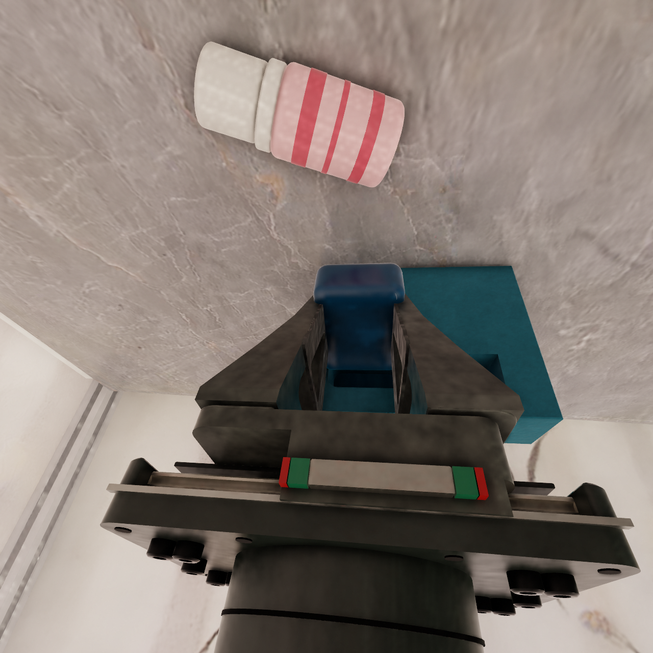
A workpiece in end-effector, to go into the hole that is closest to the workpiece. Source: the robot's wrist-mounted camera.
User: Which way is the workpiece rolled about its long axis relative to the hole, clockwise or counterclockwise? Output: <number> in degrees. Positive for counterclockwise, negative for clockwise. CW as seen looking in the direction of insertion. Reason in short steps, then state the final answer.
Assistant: Across its leading end, its midline runs from (327, 356) to (394, 357)
Matched to the hole, that would run from (327, 356) to (394, 357)
So it's rolled about 0°
=> 0

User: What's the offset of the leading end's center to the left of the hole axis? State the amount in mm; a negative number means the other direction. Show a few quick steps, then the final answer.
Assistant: Leading end at (360, 356), hole at (365, 366)
Gap along the axis ≈ 5.7 mm
Pushed straight in, it lands at (360, 362)
Its miss has a component of 4.6 px left
Scale that way ≈ 1.98 px/mm
Offset = 4.6 / 1.98 = 2.3 mm
=> 2.3

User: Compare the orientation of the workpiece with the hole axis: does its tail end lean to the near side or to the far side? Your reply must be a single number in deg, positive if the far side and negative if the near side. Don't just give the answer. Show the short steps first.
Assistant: If it were straight, the workpiece would be seen about 30° from end-on
It's seen about 41° from end-on
Its tail end leans 41 - 30 = 11° to the far side, so its leading end points to the near side
=> 11

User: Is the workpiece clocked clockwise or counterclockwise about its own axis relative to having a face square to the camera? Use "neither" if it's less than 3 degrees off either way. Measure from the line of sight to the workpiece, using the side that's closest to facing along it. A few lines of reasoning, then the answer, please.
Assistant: Across its leading end, its midline runs from (327, 356) to (394, 357)
Square to the camera, that would run from (327, 357) to (394, 356)
So it's rolled about 1° clockwise
=> neither

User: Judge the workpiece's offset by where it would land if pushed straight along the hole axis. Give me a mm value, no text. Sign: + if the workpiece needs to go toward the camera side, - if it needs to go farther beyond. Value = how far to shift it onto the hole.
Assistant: 2.4

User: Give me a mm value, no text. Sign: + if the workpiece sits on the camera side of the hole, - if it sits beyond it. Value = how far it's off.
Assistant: -2.4
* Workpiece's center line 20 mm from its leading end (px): (359, 328)
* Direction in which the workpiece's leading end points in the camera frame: [0.08, 0.72, 0.69]
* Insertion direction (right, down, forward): [0.09, 0.58, 0.81]
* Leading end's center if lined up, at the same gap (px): (365, 361)
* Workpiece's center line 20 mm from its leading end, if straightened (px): (359, 334)
